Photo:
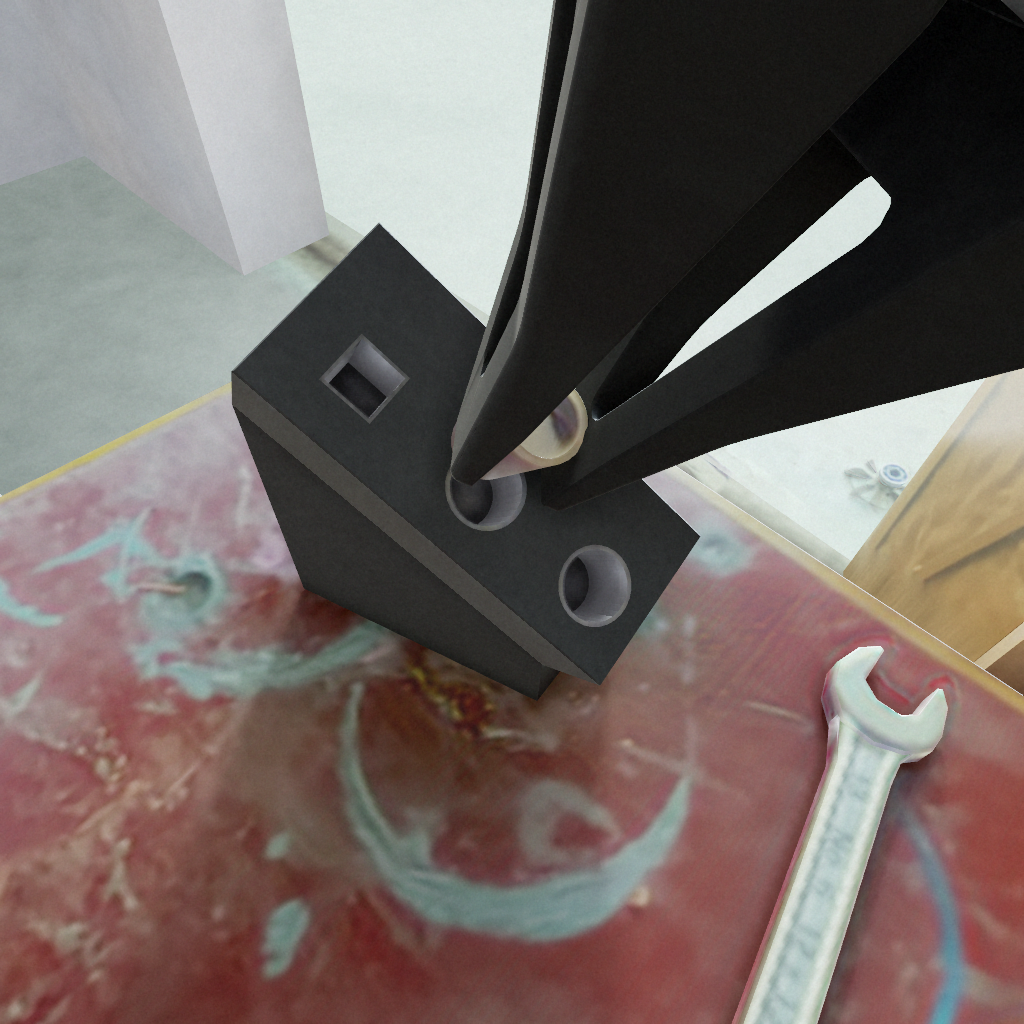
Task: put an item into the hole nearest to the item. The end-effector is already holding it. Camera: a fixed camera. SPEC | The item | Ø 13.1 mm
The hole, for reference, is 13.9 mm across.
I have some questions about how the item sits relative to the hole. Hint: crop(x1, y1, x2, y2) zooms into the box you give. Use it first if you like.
crop(330, 310, 640, 620)
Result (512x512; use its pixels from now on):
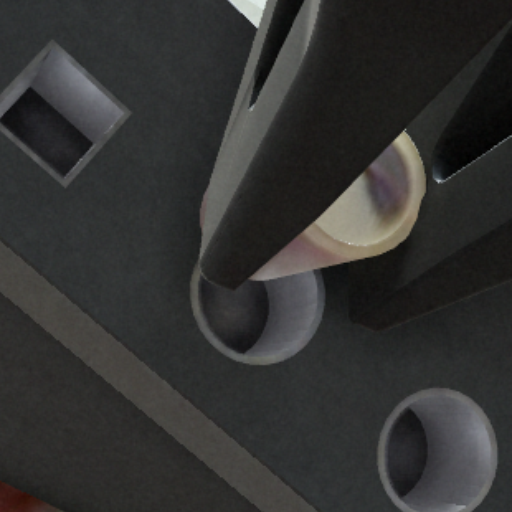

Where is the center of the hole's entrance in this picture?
(259, 293)

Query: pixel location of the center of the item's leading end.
(257, 220)

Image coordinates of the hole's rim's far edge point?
(314, 273)

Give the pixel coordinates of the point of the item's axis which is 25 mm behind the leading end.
(349, 185)

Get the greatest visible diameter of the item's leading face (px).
122 px

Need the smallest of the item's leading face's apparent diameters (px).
113 px

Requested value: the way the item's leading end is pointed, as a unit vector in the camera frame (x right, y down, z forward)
[-0.36, 0.03, 0.93]

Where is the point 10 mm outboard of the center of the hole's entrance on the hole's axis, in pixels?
(291, 285)

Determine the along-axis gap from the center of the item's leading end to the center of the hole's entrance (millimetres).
2 mm

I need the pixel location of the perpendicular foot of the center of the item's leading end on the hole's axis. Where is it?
(265, 291)

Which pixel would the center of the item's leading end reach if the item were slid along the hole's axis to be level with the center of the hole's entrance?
(250, 223)

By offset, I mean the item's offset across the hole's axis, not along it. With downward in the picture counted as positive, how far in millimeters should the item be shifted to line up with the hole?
+8 mm

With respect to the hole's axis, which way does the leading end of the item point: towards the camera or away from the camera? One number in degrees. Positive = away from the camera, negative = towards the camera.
0

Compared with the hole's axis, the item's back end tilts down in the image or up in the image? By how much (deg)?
Down, 1 degree

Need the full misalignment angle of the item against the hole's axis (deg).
1 degree
